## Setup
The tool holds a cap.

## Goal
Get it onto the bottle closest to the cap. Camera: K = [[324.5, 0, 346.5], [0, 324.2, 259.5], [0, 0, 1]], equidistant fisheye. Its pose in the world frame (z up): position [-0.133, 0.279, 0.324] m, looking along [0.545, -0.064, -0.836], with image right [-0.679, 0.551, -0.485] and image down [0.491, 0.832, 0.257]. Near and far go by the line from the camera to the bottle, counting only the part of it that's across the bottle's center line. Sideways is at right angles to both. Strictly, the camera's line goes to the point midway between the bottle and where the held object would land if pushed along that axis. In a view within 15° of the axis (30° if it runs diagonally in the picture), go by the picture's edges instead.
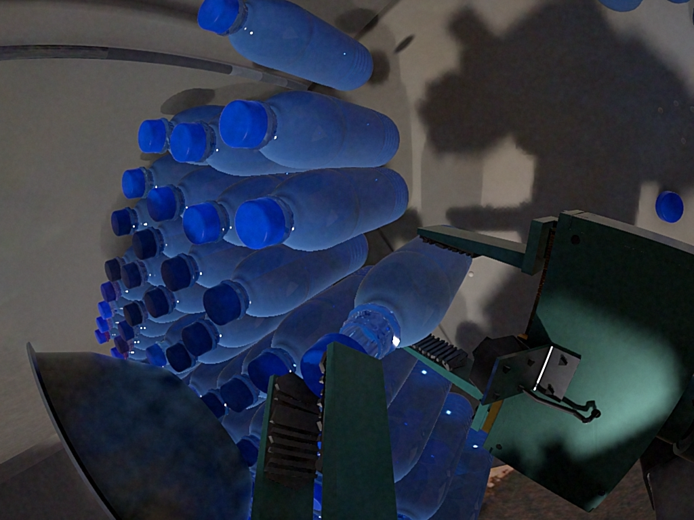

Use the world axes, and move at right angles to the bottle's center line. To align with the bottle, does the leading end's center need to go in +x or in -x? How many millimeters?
+x, 3.5 mm
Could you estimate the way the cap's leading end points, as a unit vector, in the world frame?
[-0.01, 0.00, -1.00]
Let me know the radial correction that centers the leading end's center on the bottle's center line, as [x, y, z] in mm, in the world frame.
[3.5, 0.4, 0.0]
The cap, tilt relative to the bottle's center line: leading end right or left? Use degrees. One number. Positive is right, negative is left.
0
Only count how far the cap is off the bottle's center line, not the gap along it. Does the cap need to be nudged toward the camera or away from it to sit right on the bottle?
Away from it
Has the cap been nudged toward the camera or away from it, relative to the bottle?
Toward it
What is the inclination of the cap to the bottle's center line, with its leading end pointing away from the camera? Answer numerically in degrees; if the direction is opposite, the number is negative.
-1
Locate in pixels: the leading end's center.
[342, 362]
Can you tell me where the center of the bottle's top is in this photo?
[358, 344]
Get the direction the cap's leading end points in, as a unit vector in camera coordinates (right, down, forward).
[0.49, -0.27, 0.83]
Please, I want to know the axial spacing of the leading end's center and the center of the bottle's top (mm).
20.2 mm
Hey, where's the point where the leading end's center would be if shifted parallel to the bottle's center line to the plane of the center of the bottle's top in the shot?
[363, 341]
